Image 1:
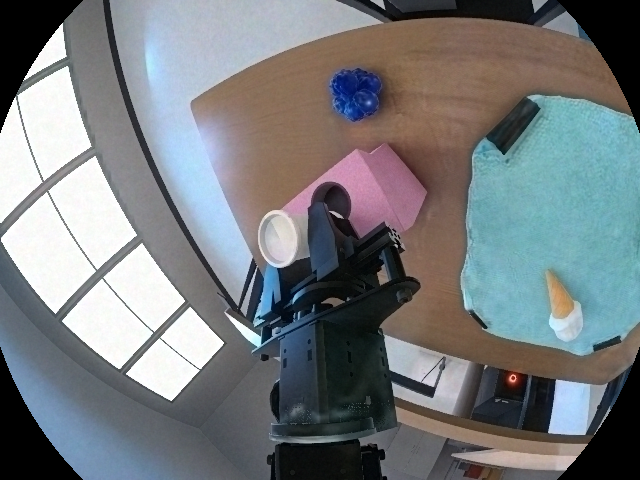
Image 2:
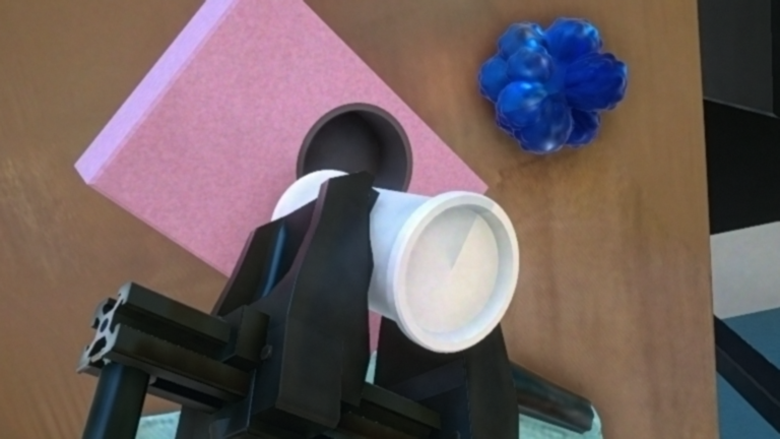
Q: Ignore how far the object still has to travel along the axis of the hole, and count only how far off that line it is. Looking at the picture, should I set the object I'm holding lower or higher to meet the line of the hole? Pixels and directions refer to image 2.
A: higher
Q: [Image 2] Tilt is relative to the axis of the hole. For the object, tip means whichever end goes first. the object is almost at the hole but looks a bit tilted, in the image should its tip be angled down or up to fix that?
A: its tip should be angled up.
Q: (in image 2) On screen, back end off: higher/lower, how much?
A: Higher, 6°
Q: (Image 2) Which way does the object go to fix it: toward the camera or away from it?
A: Away from the camera, 8 mm.
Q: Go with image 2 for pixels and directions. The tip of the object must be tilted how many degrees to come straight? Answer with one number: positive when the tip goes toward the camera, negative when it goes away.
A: -3°
